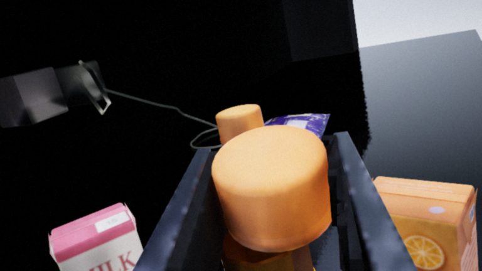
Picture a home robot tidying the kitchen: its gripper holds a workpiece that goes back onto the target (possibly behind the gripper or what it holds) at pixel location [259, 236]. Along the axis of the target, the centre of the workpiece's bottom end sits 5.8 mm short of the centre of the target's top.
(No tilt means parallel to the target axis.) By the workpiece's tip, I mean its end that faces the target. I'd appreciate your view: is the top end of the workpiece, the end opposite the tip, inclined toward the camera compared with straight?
Yes

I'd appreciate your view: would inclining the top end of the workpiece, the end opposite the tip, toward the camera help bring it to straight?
No

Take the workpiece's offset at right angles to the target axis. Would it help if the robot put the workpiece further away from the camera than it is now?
No

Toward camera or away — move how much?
2.7 mm toward the camera.

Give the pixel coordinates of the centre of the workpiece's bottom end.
(278, 208)

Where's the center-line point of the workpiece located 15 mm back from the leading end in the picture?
(269, 166)

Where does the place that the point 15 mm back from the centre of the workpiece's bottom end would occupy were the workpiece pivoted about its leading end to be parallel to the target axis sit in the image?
(268, 159)

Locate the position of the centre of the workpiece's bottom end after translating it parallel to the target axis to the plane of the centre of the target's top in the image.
(282, 226)
